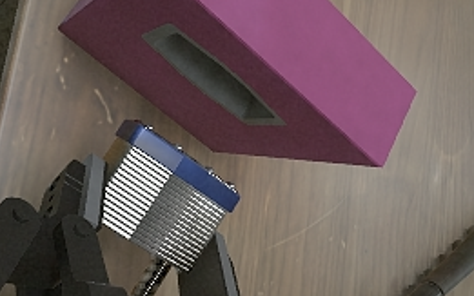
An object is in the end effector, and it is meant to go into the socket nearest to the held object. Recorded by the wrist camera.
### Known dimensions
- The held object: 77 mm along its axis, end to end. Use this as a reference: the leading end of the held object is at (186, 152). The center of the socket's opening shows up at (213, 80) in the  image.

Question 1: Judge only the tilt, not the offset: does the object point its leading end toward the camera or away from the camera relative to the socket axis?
toward
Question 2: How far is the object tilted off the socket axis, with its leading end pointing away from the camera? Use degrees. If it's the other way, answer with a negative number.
-9
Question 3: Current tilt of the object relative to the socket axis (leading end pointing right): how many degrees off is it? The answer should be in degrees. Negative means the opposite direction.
2
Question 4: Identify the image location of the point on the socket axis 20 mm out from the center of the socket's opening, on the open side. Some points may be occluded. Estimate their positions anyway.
(188, 119)
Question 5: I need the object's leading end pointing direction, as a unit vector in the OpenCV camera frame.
[0.55, -0.82, 0.16]
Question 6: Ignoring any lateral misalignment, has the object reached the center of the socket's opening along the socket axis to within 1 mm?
no
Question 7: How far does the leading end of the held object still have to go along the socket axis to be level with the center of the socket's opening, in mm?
32 mm
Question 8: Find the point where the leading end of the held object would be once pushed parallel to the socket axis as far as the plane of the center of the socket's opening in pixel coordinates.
(225, 87)
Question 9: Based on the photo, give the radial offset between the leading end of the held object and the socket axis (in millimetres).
6 mm
